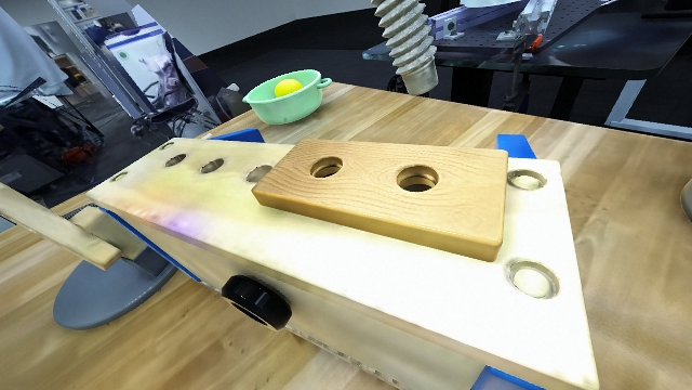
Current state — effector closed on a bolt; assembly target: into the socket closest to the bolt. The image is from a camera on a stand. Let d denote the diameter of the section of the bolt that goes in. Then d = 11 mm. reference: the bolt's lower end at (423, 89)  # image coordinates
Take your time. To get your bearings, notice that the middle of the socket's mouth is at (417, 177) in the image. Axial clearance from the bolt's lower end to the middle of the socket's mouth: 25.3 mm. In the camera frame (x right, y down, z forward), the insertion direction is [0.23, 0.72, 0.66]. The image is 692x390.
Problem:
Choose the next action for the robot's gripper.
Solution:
Tilt the bolt's upper end 15.4° right and 2.8° towards the camera, pivoting on its leading end. Move the bolt 3 mm left and 9 mm towards the camera. Then guide it straight in.

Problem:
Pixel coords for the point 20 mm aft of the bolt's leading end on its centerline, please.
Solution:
(399, 10)

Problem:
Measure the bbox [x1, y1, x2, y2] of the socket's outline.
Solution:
[396, 165, 438, 191]

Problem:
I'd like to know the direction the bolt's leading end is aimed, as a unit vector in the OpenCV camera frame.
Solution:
[0.46, 0.72, 0.52]

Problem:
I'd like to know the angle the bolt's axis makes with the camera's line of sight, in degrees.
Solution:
72.0°

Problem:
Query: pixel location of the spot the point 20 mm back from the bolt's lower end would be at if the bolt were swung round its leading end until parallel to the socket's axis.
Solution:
(422, 1)

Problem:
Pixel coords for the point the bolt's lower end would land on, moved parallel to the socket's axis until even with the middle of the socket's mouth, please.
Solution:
(424, 161)

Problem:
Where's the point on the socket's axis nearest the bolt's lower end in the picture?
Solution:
(414, 104)
